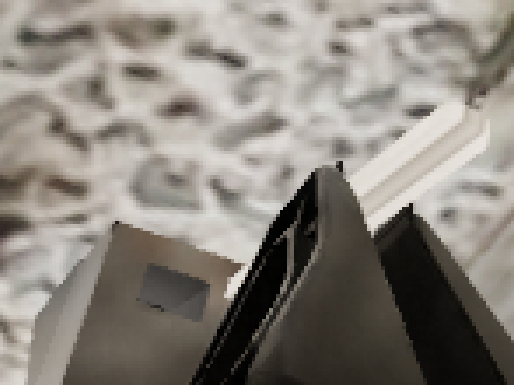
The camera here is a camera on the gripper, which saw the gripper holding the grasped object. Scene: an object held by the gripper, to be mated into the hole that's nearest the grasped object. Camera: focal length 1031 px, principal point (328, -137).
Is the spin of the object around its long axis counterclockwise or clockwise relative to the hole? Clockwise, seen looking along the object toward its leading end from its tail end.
Clockwise
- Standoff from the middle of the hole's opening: 1.9 mm
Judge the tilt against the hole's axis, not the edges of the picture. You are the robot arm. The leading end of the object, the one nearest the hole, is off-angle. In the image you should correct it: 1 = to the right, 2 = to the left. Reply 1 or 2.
1
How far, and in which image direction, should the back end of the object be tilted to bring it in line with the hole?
12° to the left
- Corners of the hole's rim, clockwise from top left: (149, 261), (211, 282), (200, 323), (136, 301)
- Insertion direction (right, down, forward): [-0.35, 0.50, 0.79]
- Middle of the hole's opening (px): (174, 292)
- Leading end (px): (238, 295)
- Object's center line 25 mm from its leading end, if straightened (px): (285, 268)
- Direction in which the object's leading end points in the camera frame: [-0.52, 0.61, 0.60]
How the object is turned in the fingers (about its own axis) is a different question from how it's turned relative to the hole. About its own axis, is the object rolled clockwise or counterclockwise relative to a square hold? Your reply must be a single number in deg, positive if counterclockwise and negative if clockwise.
1
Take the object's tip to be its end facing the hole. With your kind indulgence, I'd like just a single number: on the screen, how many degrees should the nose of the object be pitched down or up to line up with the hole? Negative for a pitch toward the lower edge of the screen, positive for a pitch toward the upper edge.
+11°
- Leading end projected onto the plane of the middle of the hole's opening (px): (235, 297)
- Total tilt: 16°
